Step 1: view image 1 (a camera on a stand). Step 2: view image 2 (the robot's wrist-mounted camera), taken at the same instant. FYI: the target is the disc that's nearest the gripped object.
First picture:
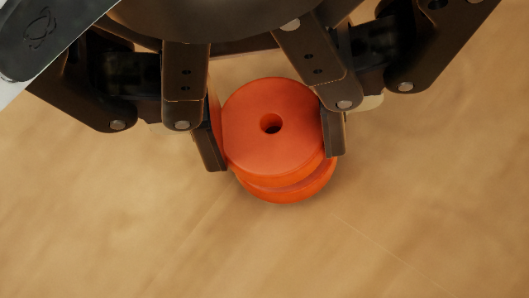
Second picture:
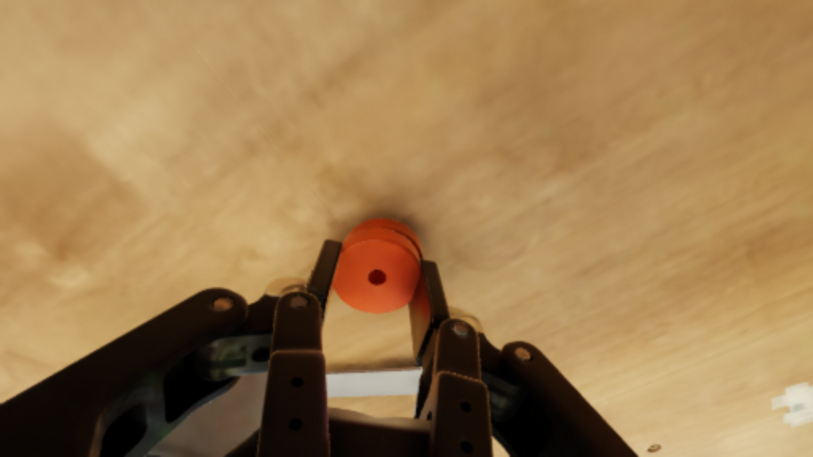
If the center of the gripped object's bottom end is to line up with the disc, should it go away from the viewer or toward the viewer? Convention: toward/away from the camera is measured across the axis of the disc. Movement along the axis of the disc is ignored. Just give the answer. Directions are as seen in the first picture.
Toward
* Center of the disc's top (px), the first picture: [281, 143]
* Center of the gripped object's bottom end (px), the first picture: [274, 138]
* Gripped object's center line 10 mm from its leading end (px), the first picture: [271, 125]
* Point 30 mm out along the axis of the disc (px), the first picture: [271, 106]
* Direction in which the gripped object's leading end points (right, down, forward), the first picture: [0.11, 0.40, 0.91]
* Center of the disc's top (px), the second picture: [381, 265]
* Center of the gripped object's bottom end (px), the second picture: [377, 265]
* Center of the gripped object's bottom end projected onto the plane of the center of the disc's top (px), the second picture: [378, 261]
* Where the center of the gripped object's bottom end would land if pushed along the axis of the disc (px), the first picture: [275, 140]
